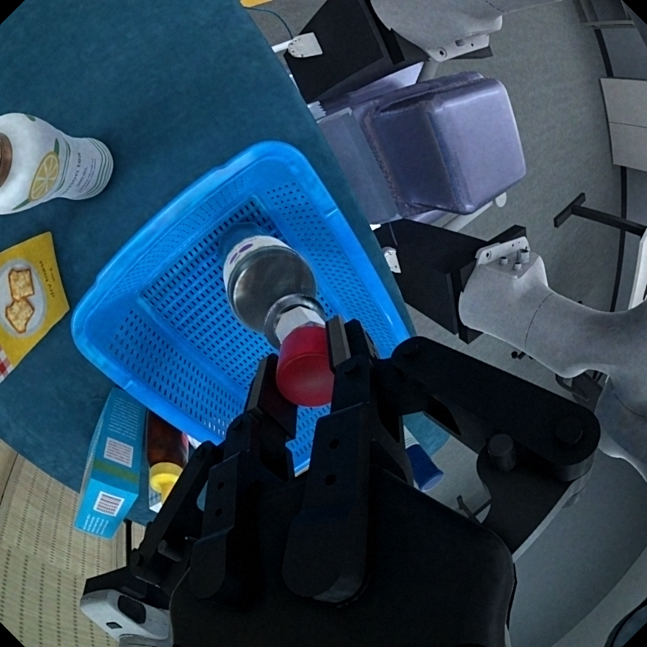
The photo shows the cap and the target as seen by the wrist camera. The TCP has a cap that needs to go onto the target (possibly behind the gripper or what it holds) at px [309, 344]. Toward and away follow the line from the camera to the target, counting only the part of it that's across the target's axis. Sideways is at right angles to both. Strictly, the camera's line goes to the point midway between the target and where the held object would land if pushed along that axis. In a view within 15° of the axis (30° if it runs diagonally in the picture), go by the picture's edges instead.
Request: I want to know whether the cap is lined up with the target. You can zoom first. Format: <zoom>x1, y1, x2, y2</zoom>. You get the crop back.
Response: <zoom>230, 300, 350, 420</zoom>
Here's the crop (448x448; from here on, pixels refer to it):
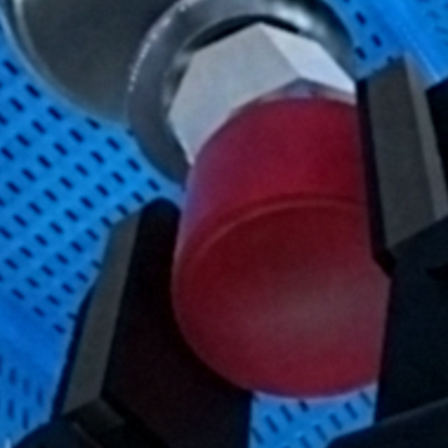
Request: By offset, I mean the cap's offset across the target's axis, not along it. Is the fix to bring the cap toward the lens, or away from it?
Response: Toward the lens, 1.9 mm.
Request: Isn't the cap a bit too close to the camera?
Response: No
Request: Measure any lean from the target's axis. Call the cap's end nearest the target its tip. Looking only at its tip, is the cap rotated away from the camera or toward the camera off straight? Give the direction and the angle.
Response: Away from the camera, 9.4°
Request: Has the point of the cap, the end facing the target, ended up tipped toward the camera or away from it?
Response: Away from it
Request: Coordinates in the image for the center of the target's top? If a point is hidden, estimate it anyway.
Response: (295, 164)
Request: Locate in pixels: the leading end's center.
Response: (305, 203)
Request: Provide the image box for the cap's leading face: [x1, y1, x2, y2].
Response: [185, 95, 424, 298]
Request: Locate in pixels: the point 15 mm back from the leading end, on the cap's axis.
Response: (306, 275)
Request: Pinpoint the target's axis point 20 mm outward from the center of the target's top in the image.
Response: (354, 250)
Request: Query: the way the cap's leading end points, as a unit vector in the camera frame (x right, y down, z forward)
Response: [-0.04, -0.45, 0.89]
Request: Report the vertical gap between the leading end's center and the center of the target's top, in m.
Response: 0.0052
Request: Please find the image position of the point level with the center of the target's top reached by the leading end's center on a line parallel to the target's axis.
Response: (291, 182)
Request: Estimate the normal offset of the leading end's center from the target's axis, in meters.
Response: 0.0025
